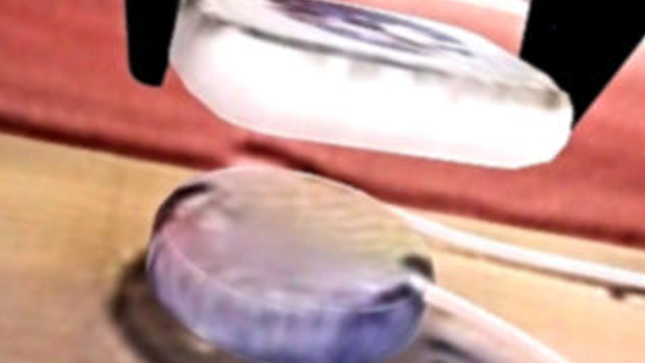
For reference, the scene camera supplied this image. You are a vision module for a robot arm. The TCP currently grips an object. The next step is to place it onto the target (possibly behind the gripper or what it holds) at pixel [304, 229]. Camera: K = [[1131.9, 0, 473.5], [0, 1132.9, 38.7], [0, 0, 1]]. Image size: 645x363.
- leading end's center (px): (351,111)
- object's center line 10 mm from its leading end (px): (371,31)
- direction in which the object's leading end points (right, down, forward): [-0.26, 0.96, 0.14]
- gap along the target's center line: 16.8 mm
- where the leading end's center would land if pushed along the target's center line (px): (318,233)
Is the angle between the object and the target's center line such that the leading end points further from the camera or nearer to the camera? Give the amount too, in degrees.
nearer, 8 degrees
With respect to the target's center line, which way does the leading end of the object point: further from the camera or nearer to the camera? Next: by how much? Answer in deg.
nearer, 8 degrees
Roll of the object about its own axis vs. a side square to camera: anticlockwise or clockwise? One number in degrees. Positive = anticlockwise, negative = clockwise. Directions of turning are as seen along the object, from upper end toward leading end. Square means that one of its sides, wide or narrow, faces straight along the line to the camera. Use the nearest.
+21
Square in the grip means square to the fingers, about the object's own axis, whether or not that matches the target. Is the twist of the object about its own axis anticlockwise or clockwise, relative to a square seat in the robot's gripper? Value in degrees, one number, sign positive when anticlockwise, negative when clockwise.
+14
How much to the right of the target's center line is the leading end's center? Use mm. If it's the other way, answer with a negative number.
+1.8
